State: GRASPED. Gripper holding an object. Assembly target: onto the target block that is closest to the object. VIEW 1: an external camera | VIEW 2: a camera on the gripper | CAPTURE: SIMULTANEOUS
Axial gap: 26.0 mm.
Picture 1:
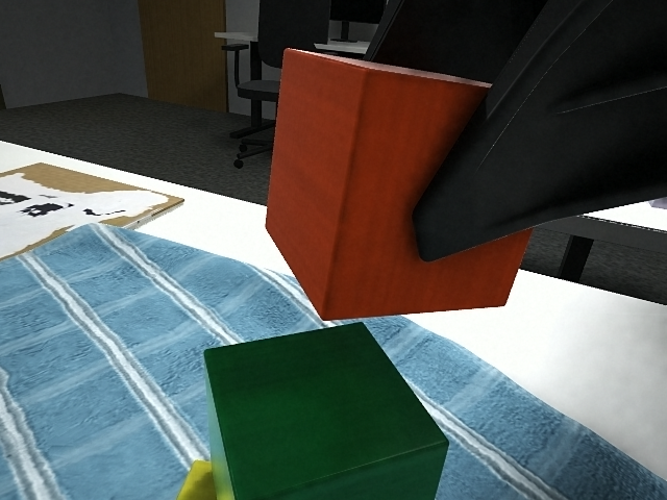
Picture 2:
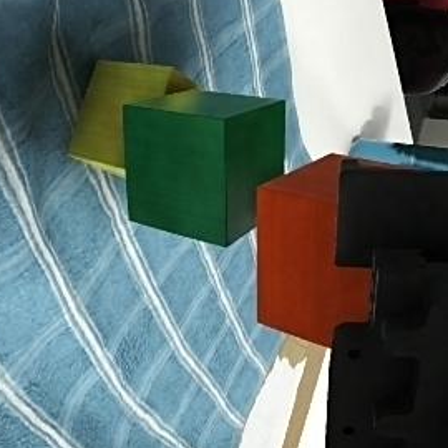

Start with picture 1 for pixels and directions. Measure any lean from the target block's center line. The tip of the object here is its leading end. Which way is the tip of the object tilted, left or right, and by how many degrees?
Left, 5 degrees
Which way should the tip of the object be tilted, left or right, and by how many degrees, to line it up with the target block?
Right, 5 degrees
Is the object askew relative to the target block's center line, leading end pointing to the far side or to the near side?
near side
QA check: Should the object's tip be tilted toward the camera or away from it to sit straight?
The tip should be tilted 4° away from the camera.
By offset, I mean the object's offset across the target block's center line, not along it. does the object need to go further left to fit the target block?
yes
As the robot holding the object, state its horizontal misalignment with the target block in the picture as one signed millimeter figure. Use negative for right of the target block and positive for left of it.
-12.2 mm
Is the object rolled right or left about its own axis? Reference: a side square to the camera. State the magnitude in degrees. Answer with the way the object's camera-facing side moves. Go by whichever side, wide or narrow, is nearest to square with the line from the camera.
32 degrees right
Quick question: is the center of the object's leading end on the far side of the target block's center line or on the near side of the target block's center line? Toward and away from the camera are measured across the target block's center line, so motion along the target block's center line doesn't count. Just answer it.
far side
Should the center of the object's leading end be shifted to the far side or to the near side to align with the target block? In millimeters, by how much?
22.5 mm to the near side
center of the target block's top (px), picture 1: (315, 390)
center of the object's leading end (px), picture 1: (374, 265)
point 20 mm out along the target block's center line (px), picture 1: (320, 327)
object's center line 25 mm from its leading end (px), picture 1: (394, 176)
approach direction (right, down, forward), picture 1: [-0.07, 0.89, 0.46]
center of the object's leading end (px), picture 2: (295, 233)
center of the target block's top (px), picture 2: (258, 169)
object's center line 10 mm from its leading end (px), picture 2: (319, 240)
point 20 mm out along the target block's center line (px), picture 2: (304, 176)
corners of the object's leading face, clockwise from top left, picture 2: (255, 186), (330, 151), (324, 268), (255, 323)
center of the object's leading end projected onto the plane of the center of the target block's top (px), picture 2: (232, 220)
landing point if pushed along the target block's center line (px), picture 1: (365, 340)
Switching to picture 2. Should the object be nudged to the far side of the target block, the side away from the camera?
Yes
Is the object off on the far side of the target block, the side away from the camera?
No
